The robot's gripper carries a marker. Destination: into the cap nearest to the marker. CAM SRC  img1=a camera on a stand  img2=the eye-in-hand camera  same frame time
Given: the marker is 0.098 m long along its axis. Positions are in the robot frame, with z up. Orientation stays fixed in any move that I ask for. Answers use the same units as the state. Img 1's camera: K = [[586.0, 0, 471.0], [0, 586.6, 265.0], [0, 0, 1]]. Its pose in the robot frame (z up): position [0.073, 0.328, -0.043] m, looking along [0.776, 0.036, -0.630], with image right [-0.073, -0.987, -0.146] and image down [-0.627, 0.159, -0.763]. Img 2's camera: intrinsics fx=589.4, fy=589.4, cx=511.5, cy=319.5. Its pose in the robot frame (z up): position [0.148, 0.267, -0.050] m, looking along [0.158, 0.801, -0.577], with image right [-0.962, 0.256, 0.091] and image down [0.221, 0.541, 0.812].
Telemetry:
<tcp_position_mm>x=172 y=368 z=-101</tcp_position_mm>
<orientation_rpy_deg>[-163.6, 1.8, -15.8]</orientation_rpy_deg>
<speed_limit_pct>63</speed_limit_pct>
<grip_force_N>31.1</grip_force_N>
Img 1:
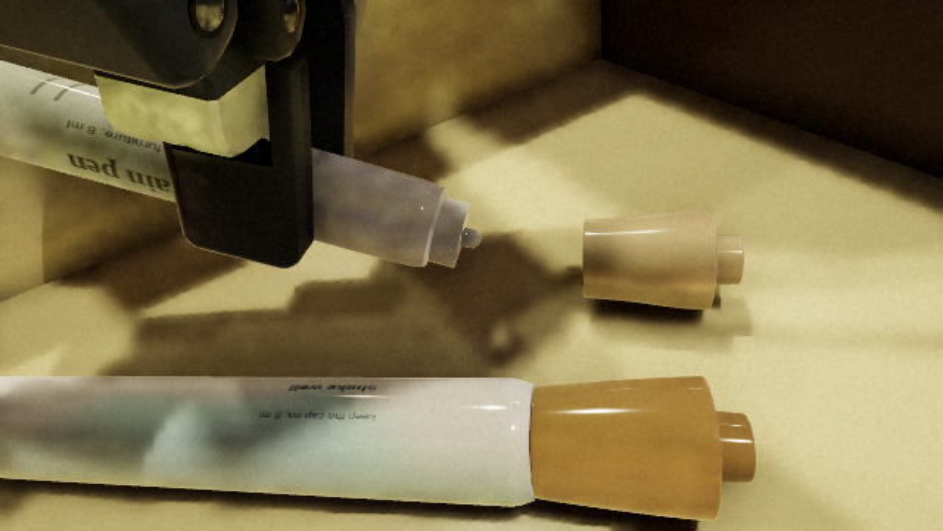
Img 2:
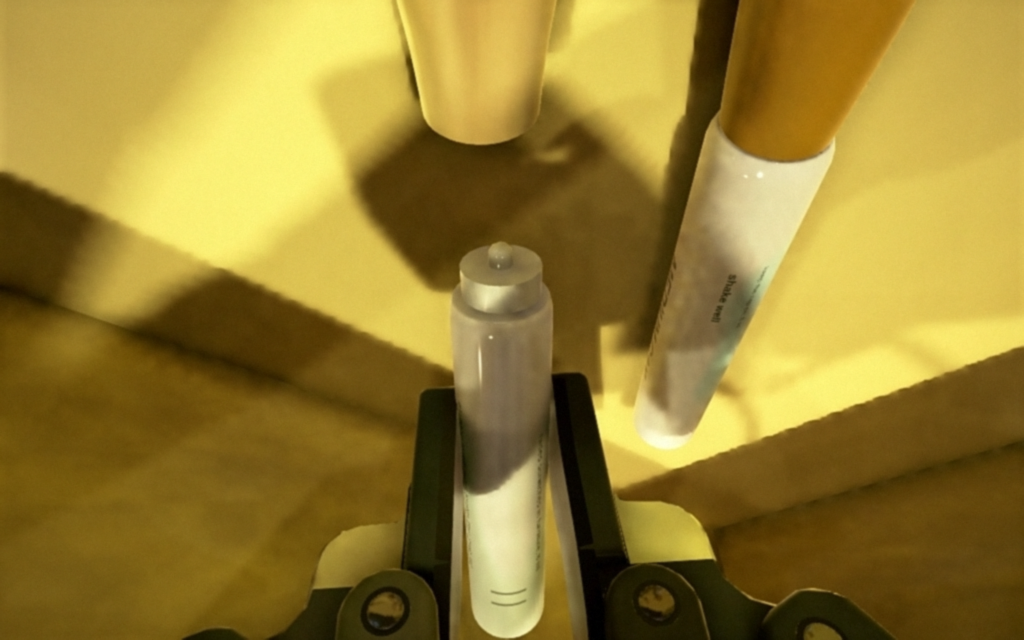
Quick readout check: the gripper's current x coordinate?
172
